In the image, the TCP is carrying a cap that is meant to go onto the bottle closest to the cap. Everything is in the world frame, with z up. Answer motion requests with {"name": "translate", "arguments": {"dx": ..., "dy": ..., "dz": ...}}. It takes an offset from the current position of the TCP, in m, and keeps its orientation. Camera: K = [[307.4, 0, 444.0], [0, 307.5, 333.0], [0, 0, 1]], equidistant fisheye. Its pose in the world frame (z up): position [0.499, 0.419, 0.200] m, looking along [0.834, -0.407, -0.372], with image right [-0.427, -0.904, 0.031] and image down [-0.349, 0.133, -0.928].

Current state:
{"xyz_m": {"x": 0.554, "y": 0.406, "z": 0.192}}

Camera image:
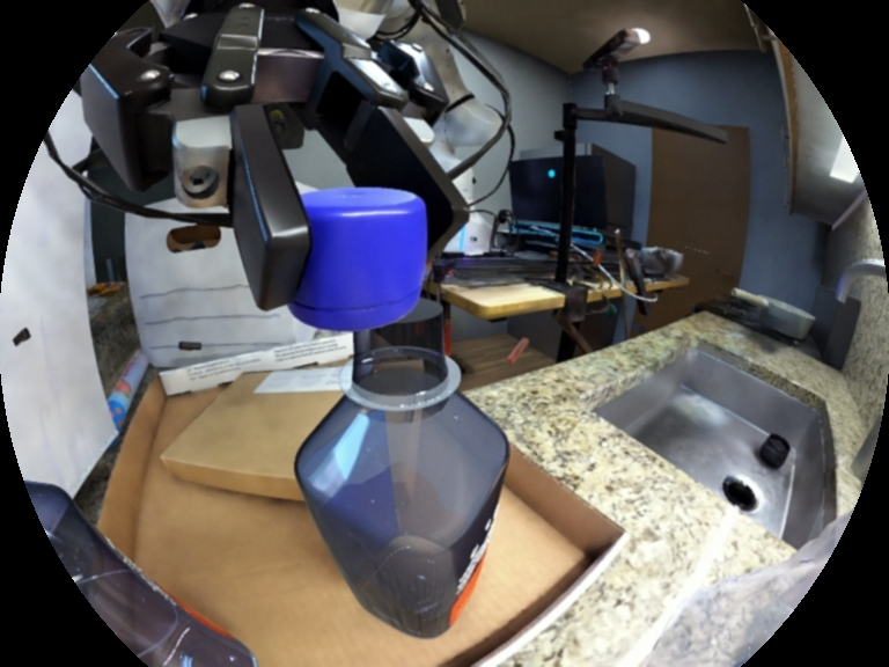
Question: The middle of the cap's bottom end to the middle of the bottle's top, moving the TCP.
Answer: {"name": "translate", "arguments": {"dx": 0.005, "dy": -0.012, "dz": -0.005}}

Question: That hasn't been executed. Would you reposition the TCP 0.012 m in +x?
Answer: {"name": "translate", "arguments": {"dx": 0.012, "dy": 0.000, "dz": 0.000}}
